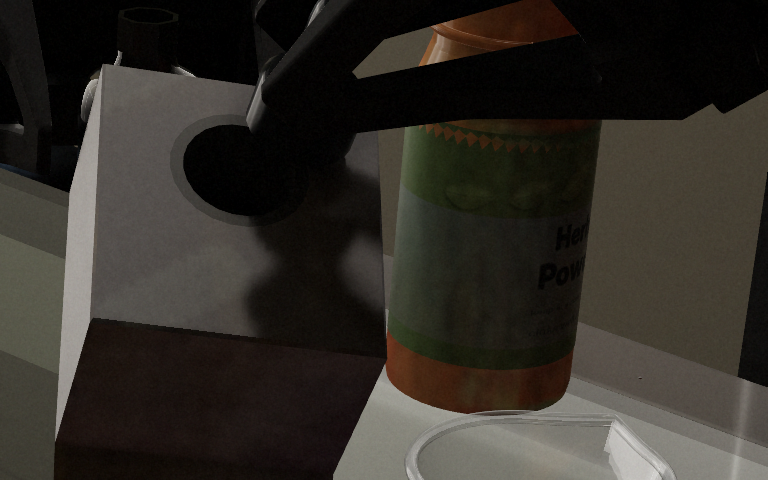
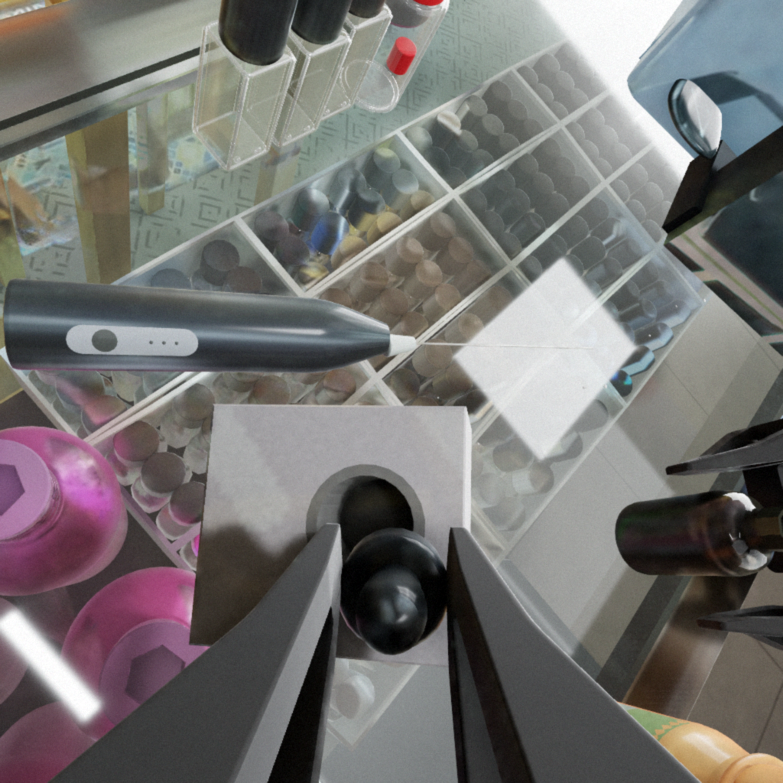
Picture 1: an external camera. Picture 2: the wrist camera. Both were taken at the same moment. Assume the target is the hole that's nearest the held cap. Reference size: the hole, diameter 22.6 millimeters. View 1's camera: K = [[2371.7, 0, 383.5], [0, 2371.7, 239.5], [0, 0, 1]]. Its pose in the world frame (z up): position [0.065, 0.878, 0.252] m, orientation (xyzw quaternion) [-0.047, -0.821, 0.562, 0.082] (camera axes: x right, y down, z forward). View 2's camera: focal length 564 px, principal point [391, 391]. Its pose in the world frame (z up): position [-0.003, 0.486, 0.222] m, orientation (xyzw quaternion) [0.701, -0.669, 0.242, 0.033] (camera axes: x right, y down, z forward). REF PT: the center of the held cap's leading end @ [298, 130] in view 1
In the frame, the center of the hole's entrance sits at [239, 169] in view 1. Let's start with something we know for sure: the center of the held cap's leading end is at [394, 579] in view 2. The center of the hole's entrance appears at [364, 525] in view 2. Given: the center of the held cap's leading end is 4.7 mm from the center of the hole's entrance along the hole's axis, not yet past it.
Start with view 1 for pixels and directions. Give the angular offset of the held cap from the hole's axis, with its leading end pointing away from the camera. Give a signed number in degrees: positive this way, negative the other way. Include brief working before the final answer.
Leading end at [298, 130]
10 mm back along its center line: [312, 93]
If it were straight, that would be at [309, 98]
The difference has a component of 5.9 px further from the camera
At about 3.78 px/mm, that's 5.9 / 3.78 = 1.6 mm
Its rear end leans asin(1.6 / 10) = 9° that way, so its leading end points nearer to the camera
=> -9
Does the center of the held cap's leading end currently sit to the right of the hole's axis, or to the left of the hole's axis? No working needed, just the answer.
right
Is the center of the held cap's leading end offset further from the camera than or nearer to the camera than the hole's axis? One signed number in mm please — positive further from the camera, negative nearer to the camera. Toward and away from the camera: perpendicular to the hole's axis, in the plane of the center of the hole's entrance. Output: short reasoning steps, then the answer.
View 1: leading end at [298, 130], hole at [239, 169]
View 2: leading end at [394, 579], hole at [364, 525]
Let g be the gap along the axis, d the offset away from view 1's camera, and s the offset to the right in view 1
s ≈ 8.2 mm
In view 1 it looks 11.1 mm out along the axis: 0.65 g + 0.76 d - 0.01 s = 11.1
In view 2 it looks -4.6 mm out along the axis: 0.22 g - 0.87 d + 0.45 s = -4.6
Solving: g = 4.7 mm, d = 10.7 mm
=> 10.7
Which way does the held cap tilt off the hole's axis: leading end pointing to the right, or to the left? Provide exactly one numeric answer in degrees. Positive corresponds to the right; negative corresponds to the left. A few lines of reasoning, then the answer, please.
Leading end at [298, 130]
10 mm back along its center line: [312, 93]
If it were straight, that would be at [309, 98]
The difference has a component of 1.0 px to the right
At about 5.13 px/mm, that's 1.0 / 5.13 = 0.2 mm
Its rear end leans asin(0.2 / 10) = 1° that way, so its leading end points to the left
=> -1
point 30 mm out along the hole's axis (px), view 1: [273, 71]
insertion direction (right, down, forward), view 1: [-0.26, 0.59, 0.77]
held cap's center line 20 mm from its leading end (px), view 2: [392, 601]
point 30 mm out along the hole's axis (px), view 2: [328, 531]
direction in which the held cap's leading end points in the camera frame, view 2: [0.02, 0.13, 0.99]
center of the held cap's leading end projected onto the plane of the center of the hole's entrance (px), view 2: [397, 576]
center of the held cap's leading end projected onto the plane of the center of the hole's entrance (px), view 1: [292, 145]
